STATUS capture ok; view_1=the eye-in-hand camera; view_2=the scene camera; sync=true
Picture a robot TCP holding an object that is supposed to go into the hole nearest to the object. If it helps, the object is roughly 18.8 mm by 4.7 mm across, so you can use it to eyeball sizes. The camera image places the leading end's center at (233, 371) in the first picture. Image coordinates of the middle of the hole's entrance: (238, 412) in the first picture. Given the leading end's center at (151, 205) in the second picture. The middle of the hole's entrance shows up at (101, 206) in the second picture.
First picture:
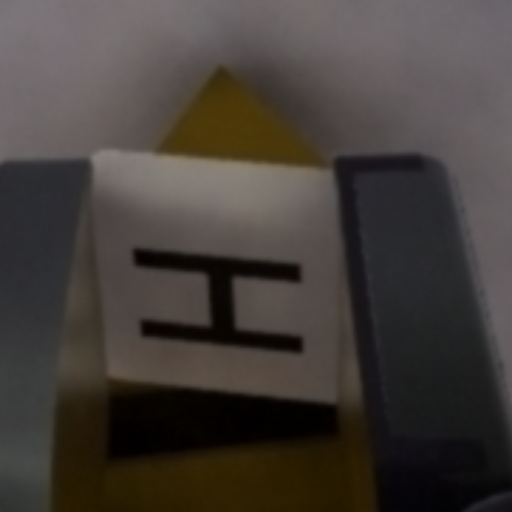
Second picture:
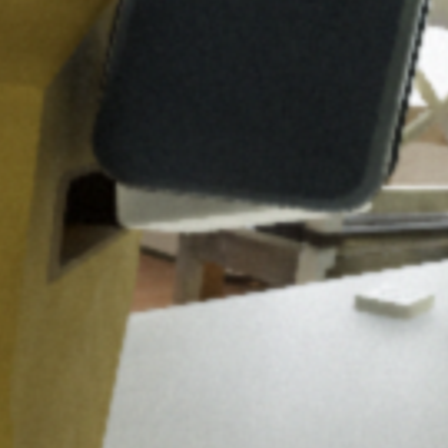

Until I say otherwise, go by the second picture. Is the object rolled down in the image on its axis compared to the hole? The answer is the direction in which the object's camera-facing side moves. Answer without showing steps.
no
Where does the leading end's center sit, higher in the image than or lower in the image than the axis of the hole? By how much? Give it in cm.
higher, 0.04 cm
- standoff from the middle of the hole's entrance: 0.40 cm
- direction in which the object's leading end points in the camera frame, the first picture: [0.09, 0.77, 0.64]
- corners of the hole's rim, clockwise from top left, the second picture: (68, 180), (134, 159), (127, 226), (57, 269)
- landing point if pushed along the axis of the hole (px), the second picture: (101, 202)
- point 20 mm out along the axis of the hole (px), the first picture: (195, 179)
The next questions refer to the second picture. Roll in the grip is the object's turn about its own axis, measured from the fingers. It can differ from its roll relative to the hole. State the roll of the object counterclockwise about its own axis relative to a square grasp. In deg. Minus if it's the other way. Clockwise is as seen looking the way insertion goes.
-9.7
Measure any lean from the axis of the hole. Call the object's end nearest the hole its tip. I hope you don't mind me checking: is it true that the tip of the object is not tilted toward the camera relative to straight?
Yes
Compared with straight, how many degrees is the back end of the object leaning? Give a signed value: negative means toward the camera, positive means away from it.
-7.7°
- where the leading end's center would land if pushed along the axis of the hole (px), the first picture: (241, 416)
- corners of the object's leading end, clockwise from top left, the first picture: (109, 331), (371, 360), (364, 413), (96, 383)
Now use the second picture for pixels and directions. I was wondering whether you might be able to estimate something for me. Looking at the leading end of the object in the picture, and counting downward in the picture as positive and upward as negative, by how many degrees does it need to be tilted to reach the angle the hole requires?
-11.0°
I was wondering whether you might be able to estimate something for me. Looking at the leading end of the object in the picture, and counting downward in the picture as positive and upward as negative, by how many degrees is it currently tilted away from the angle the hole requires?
+11.0°
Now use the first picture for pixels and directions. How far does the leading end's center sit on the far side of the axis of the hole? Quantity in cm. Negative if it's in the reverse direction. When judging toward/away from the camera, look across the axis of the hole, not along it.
-0.04
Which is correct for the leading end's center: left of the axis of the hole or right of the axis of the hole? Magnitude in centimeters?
right, 0.01 cm
